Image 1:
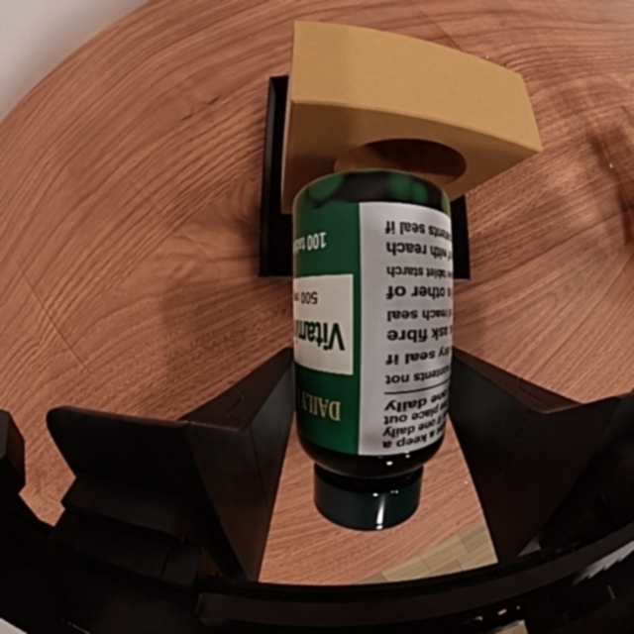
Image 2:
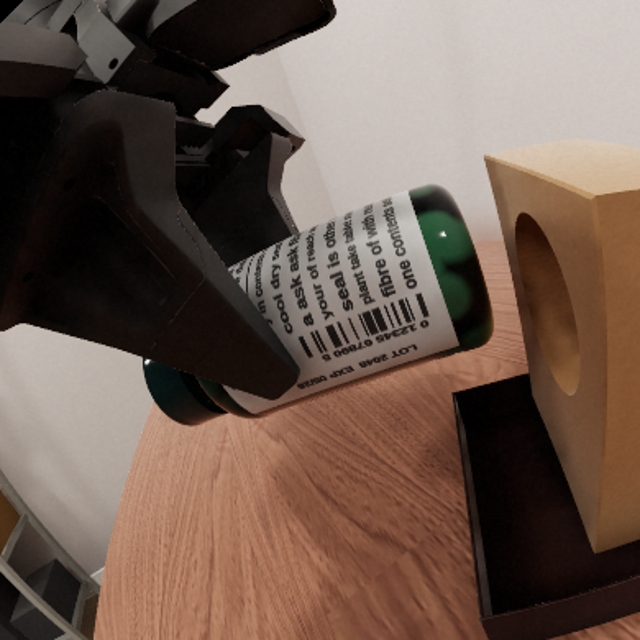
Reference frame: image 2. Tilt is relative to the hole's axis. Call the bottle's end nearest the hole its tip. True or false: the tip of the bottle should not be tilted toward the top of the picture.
True
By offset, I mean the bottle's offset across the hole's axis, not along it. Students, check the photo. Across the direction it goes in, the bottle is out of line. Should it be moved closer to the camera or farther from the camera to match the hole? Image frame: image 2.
Closer
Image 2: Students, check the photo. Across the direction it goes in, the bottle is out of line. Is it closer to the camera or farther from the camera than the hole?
Farther
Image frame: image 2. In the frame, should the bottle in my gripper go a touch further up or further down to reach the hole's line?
down
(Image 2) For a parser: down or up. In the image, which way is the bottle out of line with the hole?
up
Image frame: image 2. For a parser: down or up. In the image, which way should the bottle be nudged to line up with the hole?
down
